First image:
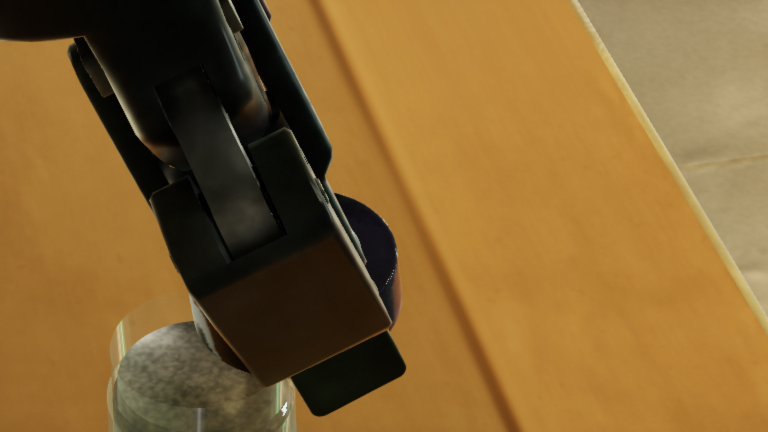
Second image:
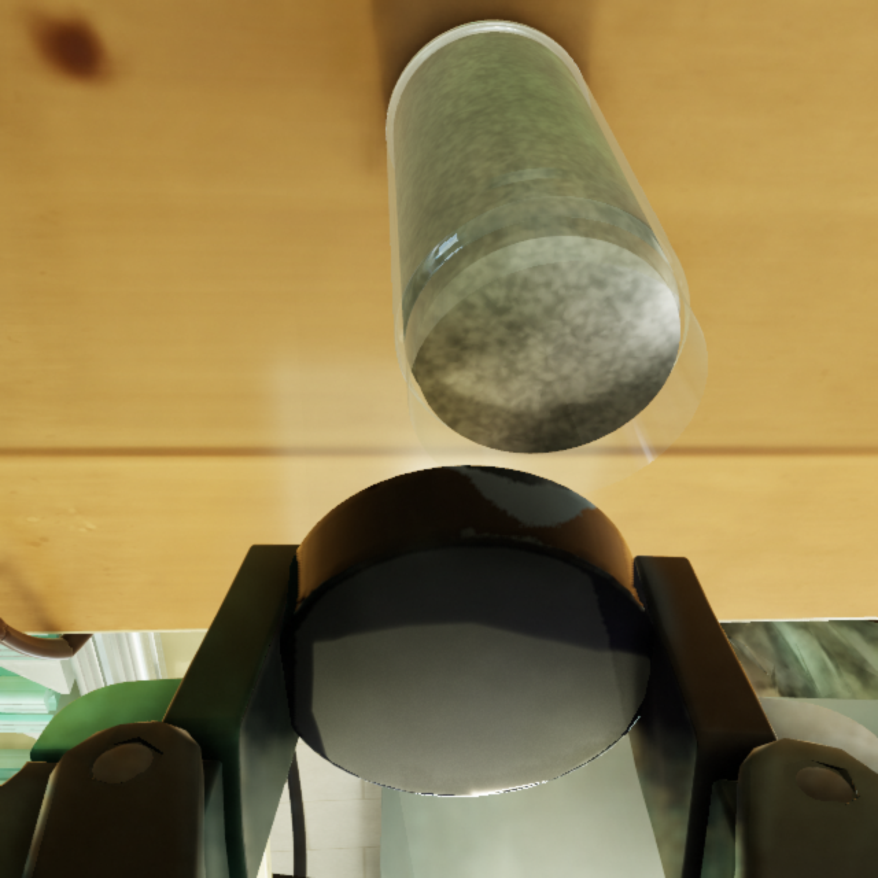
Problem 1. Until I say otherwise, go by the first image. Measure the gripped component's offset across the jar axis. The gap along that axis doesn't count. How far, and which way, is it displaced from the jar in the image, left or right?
21.3 mm right

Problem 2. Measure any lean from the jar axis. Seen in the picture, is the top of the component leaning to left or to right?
left

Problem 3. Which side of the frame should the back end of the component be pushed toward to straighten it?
Right

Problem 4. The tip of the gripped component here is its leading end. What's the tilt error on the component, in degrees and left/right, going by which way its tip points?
6.1° right

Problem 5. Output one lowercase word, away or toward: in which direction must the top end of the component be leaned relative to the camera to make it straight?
away

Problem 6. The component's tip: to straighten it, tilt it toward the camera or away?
Toward, by 3.7°.

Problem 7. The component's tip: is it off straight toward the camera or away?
Away, by 3.7°.

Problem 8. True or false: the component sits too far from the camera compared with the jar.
False

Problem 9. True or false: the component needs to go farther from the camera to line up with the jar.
True

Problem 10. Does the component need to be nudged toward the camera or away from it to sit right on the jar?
Away from it
